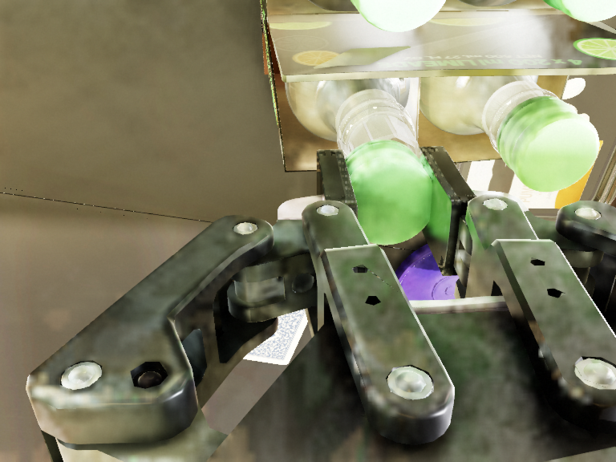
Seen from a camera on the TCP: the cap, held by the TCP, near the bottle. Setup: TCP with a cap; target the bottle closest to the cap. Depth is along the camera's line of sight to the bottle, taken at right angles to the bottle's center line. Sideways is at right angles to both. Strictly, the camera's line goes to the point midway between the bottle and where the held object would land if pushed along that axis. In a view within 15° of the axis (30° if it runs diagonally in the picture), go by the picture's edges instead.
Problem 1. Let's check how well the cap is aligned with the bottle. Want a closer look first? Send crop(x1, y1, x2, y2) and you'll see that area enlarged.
crop(290, 100, 460, 270)
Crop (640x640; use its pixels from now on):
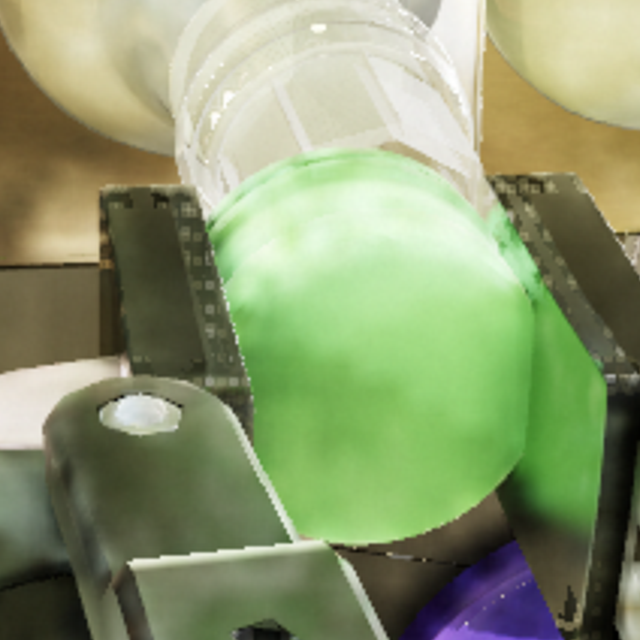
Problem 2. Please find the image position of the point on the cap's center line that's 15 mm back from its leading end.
(369, 382)
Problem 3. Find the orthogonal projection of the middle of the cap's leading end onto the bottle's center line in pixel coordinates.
(381, 258)
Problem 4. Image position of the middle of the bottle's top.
(373, 240)
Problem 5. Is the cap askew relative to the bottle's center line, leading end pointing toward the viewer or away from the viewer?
Away
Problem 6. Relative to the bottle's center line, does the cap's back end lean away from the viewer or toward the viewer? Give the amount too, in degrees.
Toward, 6°
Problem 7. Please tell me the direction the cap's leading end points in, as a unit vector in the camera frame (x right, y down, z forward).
[-0.06, -0.49, 0.87]
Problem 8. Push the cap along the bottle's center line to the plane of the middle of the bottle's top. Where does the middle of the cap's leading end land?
(326, 279)
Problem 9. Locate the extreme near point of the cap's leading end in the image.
(271, 161)
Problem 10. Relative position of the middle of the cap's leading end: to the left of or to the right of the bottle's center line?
Left
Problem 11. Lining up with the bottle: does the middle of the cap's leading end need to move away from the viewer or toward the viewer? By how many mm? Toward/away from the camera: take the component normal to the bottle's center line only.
Toward, 1.5 mm
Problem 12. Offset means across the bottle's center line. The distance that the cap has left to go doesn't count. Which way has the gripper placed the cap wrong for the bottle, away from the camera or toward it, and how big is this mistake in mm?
Away from the camera, 1.5 mm.
